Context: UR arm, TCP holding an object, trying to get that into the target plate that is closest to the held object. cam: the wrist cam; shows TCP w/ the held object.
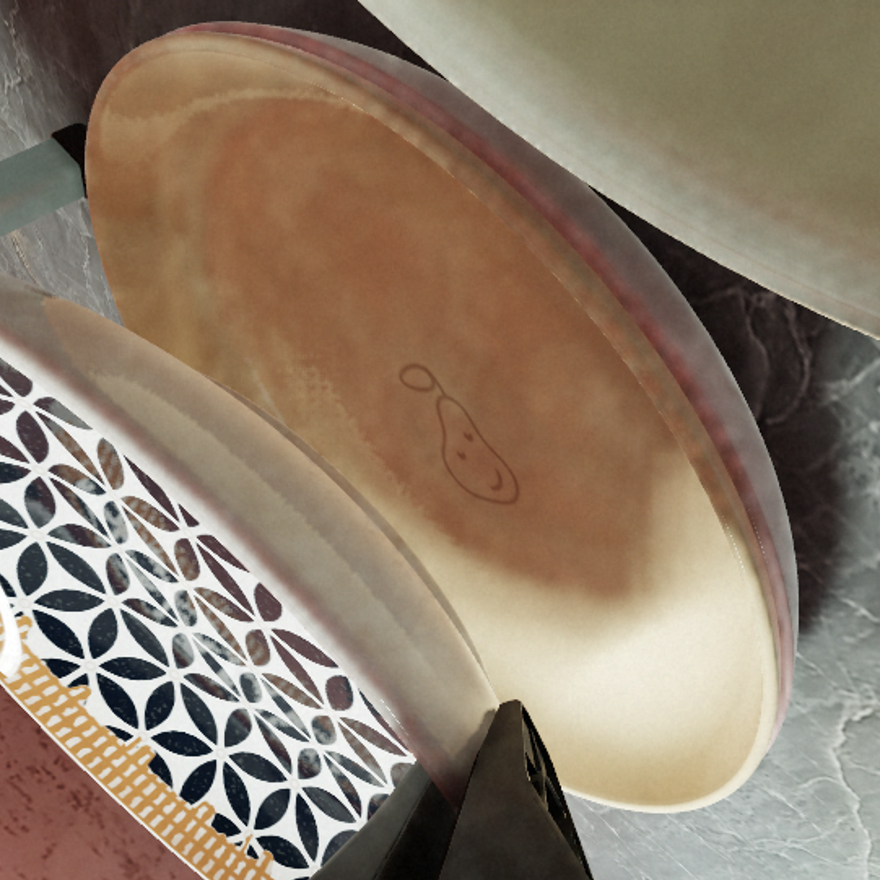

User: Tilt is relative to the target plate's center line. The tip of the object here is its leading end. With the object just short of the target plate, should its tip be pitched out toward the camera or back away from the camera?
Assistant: Out toward the camera
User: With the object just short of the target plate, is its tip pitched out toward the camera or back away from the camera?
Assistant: Back away from the camera
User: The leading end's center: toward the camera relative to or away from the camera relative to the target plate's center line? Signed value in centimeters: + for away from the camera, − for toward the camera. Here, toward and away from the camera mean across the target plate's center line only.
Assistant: +1.18
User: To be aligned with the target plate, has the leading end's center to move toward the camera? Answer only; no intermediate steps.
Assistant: Yes
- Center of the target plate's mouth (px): [396, 506]
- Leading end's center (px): [282, 601]
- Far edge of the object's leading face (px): [218, 657]
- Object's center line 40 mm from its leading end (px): [144, 723]
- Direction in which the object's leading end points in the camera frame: [0.57, -0.64, 0.52]
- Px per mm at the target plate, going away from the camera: 1.8
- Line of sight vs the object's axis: 68.5°
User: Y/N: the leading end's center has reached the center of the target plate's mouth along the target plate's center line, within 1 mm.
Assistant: No
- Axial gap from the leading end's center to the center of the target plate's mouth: 3.15 cm
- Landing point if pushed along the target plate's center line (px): [379, 518]
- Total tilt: 5.4°
